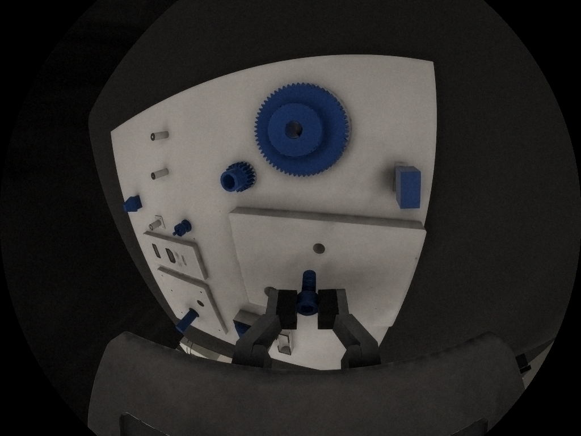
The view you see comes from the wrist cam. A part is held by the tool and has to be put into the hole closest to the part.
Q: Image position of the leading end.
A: (309, 274)

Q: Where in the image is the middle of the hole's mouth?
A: (318, 248)

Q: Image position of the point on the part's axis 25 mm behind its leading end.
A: (307, 303)

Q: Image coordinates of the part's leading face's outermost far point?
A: (307, 278)

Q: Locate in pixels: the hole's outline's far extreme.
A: (317, 253)

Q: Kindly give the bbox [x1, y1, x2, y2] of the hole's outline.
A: [313, 243, 324, 253]

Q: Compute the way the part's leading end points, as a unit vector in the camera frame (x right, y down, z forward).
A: [0.12, -0.42, 0.90]

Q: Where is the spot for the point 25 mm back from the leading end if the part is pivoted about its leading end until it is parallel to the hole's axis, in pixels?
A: (298, 302)

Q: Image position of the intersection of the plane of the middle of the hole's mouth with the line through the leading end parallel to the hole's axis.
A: (317, 252)

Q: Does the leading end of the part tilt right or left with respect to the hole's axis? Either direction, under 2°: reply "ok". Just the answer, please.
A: Left

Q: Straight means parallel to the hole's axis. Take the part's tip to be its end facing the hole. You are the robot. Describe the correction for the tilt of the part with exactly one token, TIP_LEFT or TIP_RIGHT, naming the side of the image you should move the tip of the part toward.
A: TIP_RIGHT

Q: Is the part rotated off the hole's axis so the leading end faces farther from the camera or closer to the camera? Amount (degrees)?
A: Farther, 3°

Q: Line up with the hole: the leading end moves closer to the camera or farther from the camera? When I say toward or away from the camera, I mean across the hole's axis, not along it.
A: Closer

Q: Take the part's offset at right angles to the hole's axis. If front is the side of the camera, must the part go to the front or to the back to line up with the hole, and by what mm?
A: To the front, 3.1 mm.
